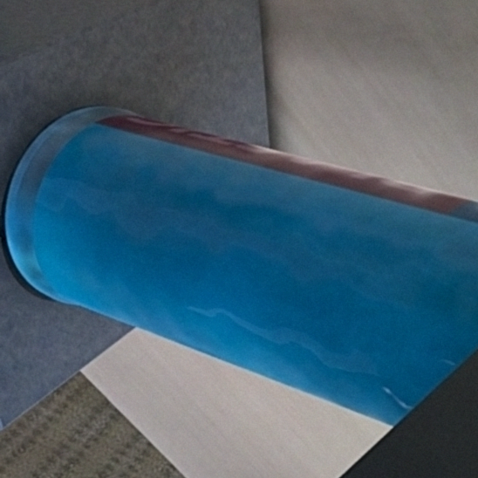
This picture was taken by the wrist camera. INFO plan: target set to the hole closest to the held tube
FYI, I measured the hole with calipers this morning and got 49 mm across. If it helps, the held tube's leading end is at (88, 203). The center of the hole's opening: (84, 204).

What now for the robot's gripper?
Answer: Swing the held tube's tail end 5° away from the viewer, pivoting on its leading end. Shift the held tube 6 mm away from the viewer. Then guide it straight in.

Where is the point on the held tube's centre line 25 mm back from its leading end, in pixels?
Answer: (166, 227)

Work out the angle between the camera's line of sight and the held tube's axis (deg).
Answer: 43

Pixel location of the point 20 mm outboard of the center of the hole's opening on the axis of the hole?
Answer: (148, 226)

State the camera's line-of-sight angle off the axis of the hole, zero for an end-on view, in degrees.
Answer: 48

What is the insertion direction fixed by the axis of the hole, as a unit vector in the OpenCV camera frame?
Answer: [-0.89, -0.26, 0.37]

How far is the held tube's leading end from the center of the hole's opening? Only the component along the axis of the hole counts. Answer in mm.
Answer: 7 mm

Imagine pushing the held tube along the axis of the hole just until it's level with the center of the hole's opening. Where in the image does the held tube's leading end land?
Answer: (68, 196)

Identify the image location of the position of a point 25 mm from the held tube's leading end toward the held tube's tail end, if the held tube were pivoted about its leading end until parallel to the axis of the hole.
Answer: (172, 231)
